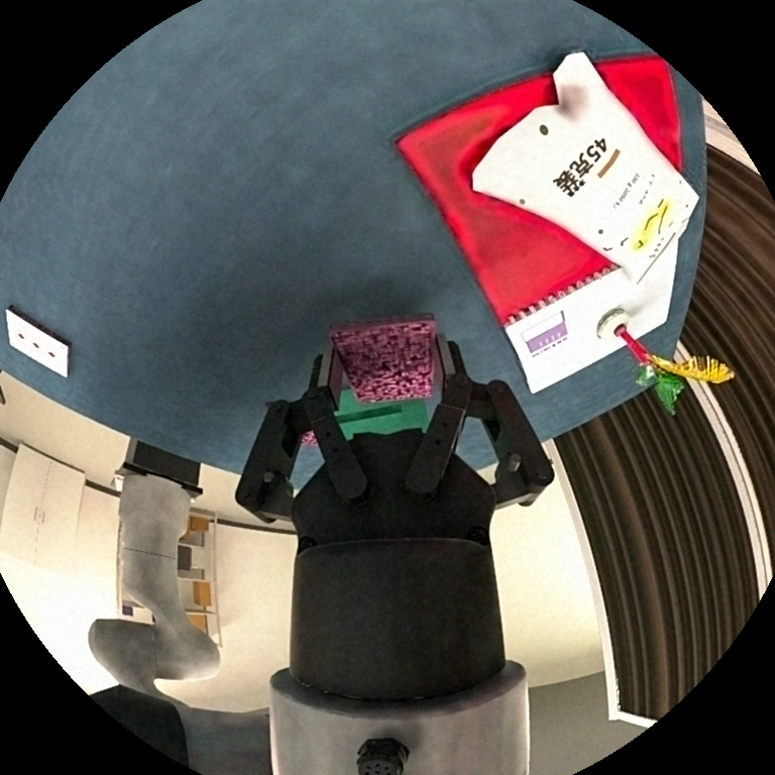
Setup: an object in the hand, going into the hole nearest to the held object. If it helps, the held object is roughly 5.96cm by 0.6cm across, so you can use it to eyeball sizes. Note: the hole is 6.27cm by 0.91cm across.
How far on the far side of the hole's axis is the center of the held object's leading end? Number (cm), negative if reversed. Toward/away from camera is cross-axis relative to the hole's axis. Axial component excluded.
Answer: -1.1
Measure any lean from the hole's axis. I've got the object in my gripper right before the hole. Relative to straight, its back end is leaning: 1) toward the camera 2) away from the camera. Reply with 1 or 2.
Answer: 1
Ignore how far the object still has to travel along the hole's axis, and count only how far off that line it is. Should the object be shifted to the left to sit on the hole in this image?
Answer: Yes
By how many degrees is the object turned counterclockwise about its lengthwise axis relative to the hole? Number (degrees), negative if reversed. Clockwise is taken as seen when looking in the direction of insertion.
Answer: -6
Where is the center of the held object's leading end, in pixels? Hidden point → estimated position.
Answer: (394, 396)
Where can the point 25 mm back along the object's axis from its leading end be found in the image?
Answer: (391, 381)
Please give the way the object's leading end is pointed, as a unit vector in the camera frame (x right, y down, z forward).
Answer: [0.10, 0.48, 0.87]
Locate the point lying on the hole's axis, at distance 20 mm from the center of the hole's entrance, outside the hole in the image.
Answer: (364, 402)
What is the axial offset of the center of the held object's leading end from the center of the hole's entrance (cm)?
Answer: 3.5
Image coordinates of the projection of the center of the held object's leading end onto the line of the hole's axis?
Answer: (361, 393)
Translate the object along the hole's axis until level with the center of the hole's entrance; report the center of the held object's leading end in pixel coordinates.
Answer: (398, 417)
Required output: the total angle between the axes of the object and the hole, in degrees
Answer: 6
